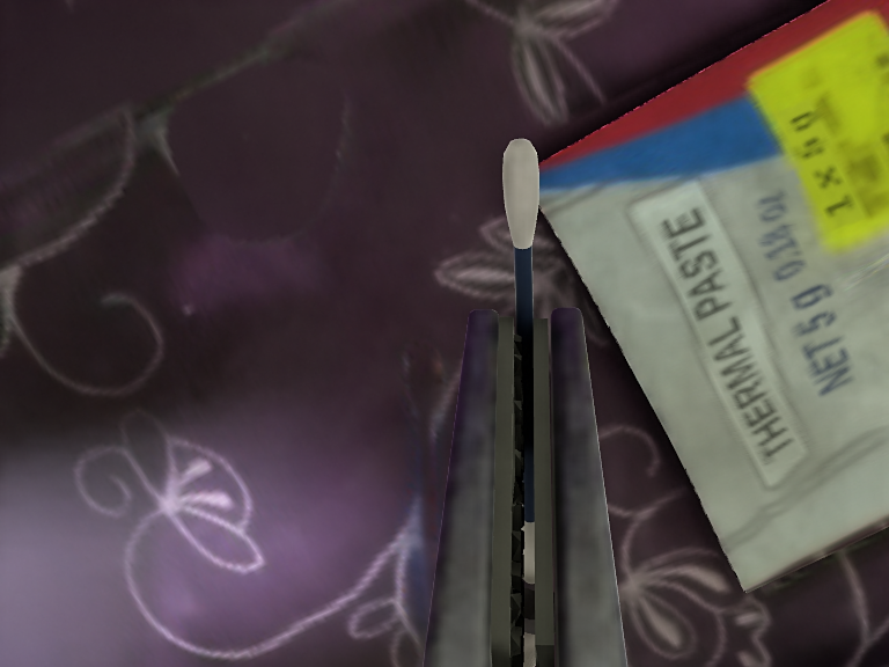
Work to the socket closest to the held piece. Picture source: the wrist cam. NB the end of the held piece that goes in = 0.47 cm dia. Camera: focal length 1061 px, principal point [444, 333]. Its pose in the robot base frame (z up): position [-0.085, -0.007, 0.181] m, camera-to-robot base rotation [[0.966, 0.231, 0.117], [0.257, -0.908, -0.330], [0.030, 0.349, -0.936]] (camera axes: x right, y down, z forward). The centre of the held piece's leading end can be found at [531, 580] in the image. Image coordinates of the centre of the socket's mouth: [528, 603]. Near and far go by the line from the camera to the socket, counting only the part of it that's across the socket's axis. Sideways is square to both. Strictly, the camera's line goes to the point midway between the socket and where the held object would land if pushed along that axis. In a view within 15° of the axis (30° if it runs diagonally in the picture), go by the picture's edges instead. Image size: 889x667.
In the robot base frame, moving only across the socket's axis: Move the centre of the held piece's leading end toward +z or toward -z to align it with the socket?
+z
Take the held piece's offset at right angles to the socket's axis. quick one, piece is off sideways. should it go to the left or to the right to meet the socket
to the right
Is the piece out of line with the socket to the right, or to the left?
left
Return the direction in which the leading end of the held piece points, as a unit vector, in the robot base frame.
[0.32, -0.91, -0.27]
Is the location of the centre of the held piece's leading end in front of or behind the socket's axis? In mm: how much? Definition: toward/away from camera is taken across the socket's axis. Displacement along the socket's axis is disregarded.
Behind, 3 mm
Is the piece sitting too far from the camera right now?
Yes
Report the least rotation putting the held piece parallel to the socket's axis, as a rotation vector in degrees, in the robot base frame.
[0, 6, -21]
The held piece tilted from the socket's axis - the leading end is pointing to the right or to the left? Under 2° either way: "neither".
Right
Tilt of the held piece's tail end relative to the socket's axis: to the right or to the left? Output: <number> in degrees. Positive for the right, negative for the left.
-20
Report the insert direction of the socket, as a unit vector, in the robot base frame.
[-0.06, -0.96, -0.28]
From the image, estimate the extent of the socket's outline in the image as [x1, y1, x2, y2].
[510, 588, 546, 619]
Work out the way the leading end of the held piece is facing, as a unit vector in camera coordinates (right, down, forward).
[0.07, 0.80, 0.59]
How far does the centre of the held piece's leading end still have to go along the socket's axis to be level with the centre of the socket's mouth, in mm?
2 mm
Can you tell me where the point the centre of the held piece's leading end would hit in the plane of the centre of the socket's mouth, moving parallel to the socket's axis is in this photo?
[528, 586]
